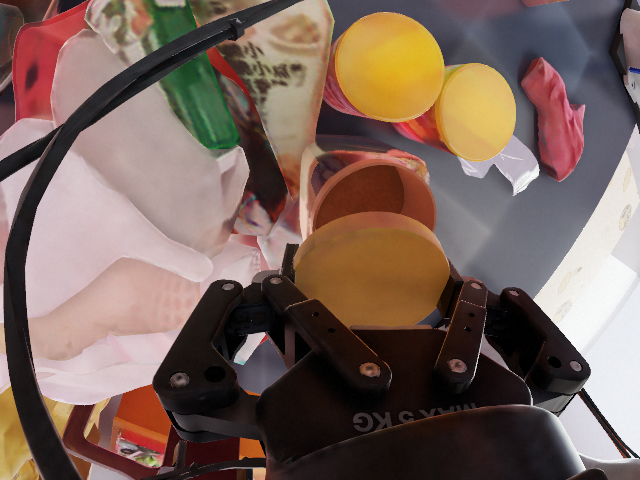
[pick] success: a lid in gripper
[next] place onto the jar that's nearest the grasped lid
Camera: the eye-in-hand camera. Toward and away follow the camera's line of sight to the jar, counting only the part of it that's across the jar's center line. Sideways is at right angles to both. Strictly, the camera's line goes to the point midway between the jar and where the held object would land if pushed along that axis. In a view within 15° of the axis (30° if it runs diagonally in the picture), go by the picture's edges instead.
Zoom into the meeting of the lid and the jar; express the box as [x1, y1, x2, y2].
[220, 110, 510, 400]
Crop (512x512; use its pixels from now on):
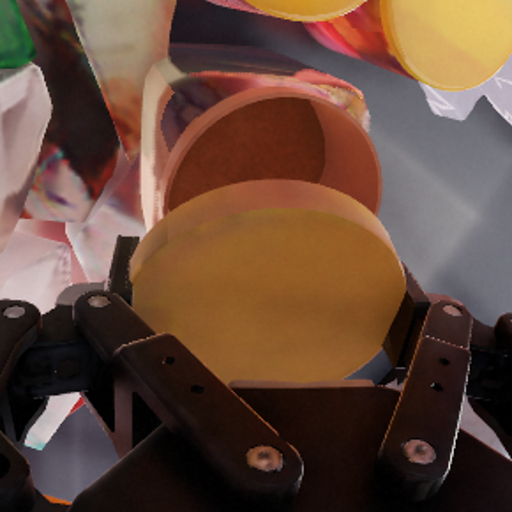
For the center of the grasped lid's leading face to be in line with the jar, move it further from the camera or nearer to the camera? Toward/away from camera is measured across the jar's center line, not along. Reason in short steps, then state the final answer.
Leading end at (263, 295), jar at (279, 207)
Gap along the axis ≈ 24.2 mm
Pushed straight on, it lands at (242, 254)
Its miss has a component of 20.4 px further from the camera
Scale that way ≈ 2.66 px/mm
Offset = 20.4 / 2.66 = 7.7 mm
So: Nearer
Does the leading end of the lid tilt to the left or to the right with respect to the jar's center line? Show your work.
Leading end at (263, 295)
10 mm back along its center line: (266, 321)
If it were straight, that would be at (273, 315)
The difference has a component of 8.7 px to the left
At about 3.67 px/mm, that's 8.7 / 3.67 = 2.4 mm
Its back end leans asin(2.4 / 10) = 14° that way, so its leading end points to the right
So: Right
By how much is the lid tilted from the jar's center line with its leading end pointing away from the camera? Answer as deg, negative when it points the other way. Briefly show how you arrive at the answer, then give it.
Leading end at (263, 295)
10 mm back along its center line: (266, 321)
If it were straight, that would be at (273, 315)
The difference has a component of 2.6 px further from the camera
At about 2.79 px/mm, that's 2.6 / 2.79 = 0.9 mm
Its back end leans asin(0.9 / 10) = 5° that way, so its leading end points nearer to the camera
So: -5
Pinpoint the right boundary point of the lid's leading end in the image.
(391, 241)
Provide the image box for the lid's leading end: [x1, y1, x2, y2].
[125, 179, 395, 376]
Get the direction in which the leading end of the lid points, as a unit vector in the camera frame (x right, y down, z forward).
[0.01, -0.62, 0.78]
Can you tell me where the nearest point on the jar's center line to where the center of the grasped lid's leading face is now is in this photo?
(306, 242)
